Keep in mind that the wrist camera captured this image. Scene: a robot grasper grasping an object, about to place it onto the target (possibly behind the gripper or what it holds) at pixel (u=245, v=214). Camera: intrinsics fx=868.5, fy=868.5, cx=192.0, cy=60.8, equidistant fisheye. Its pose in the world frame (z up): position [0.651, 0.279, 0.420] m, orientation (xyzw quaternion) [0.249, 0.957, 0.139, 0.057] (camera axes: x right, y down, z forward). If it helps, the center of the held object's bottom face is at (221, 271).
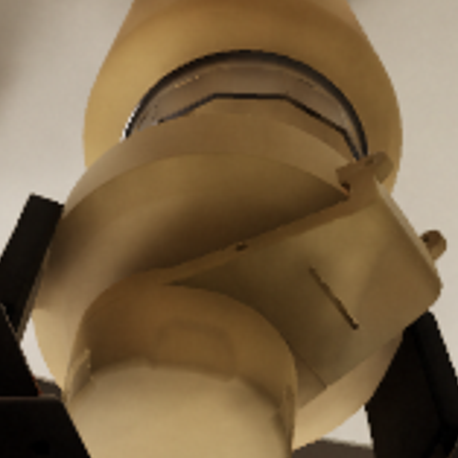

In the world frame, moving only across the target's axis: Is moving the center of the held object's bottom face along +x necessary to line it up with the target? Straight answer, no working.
no

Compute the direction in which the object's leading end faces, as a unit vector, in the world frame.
[-0.02, 0.02, -1.00]

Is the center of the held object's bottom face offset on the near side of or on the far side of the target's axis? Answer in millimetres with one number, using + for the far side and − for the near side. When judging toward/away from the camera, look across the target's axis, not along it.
-3.7

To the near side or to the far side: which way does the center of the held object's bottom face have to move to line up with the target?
far side

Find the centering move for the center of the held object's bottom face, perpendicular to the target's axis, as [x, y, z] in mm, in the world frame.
[-3.1, 5.8, 0.0]

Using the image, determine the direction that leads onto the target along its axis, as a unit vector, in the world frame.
[0.00, 0.00, -1.00]

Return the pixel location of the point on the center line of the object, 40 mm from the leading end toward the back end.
(212, 392)

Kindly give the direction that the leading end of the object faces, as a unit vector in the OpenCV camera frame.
[0.06, -0.28, 0.96]

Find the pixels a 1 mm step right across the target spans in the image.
4.2

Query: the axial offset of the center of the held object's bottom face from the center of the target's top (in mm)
32.4 mm

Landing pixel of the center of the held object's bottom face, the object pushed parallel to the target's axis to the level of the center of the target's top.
(222, 201)
